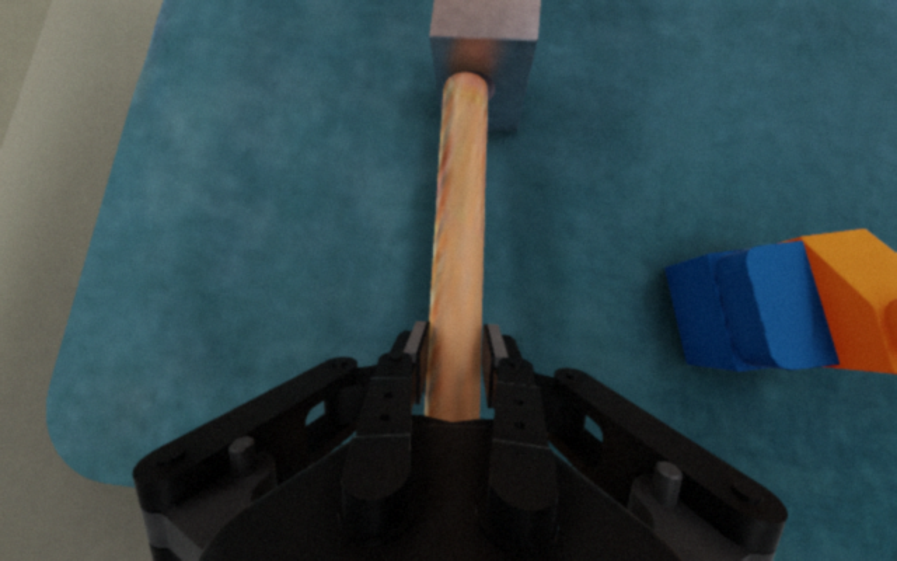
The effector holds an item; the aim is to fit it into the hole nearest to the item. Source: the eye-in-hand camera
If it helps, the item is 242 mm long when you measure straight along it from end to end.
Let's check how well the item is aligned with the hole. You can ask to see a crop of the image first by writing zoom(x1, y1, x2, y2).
zoom(330, 40, 550, 260)
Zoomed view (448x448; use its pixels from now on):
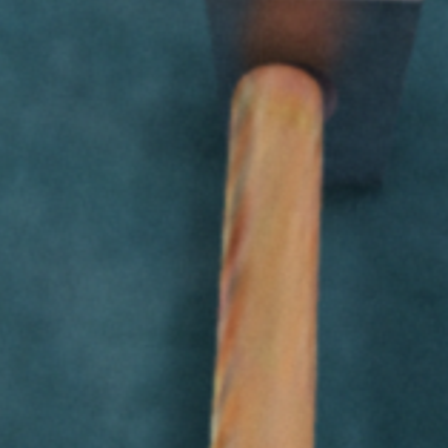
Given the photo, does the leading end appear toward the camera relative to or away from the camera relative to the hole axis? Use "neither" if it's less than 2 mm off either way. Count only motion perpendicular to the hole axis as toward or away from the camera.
toward
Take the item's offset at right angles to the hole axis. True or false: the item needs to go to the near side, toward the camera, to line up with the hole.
False
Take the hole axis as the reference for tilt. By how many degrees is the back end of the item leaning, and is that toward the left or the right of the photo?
3°, toward the right.
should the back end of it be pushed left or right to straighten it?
left
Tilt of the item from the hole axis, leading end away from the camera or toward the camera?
away
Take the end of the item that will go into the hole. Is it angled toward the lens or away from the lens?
Away from the lens
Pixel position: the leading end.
[277, 99]
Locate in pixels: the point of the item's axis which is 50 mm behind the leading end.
[271, 256]
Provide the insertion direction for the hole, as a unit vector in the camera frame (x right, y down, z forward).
[0.11, -0.98, 0.15]
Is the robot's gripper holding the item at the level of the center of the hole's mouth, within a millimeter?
no
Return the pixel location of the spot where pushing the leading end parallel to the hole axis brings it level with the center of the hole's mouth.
[279, 80]
